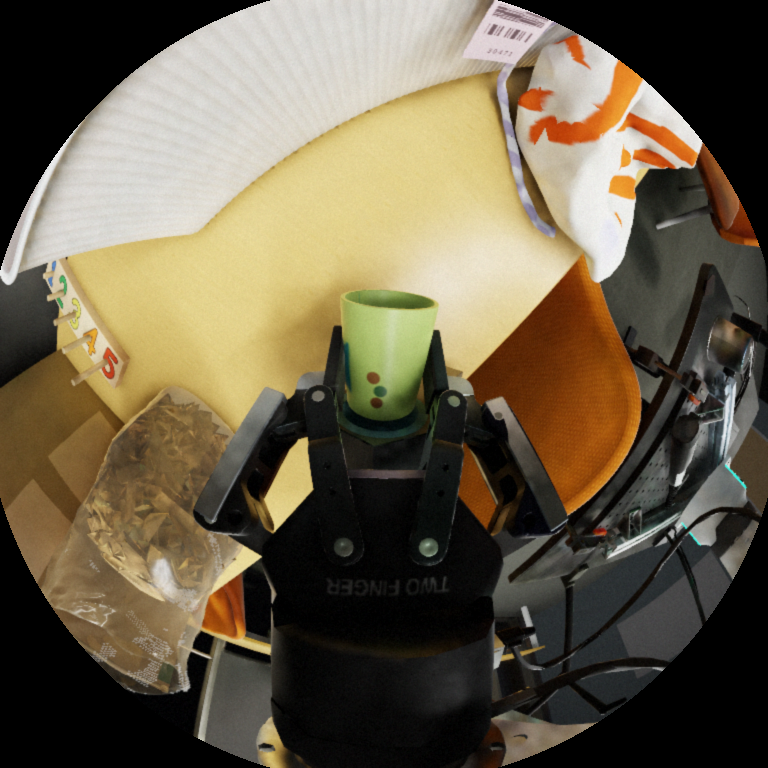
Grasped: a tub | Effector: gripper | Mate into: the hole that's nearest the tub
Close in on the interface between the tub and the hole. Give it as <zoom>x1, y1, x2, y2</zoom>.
<zoom>270, 230, 500, 460</zoom>
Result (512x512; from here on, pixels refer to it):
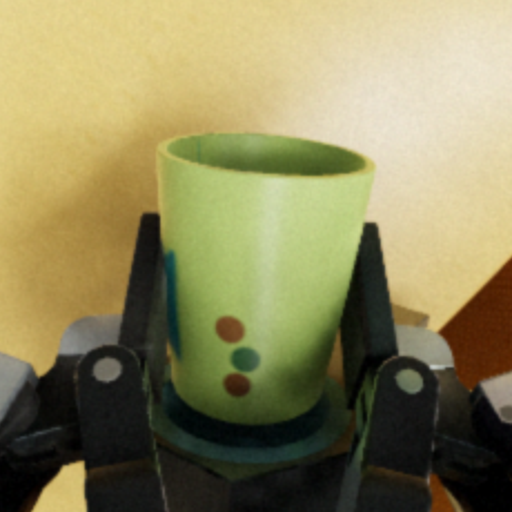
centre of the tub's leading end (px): (247, 382)
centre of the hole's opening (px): (245, 398)
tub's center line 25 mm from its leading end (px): (255, 286)
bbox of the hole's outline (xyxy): [160, 358, 330, 448]
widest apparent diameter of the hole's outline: 170 px
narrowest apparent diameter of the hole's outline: 88 px
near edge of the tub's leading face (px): (244, 427)
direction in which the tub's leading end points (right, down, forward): [-0.07, 0.87, 0.48]
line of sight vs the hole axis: 59°
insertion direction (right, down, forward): [-0.07, 0.90, 0.44]
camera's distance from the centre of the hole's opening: 14.8 cm
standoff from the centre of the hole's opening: 3.5 mm
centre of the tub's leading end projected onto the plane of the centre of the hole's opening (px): (246, 394)
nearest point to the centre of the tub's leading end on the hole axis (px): (246, 386)

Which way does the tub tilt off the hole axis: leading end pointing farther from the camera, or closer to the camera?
farther

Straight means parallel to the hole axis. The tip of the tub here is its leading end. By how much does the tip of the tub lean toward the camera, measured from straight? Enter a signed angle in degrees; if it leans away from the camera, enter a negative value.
-3°

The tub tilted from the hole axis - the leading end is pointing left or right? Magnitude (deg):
0°

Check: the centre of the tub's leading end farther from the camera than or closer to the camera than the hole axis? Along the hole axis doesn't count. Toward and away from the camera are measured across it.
farther

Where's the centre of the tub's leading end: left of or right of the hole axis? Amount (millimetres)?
0.1 mm right
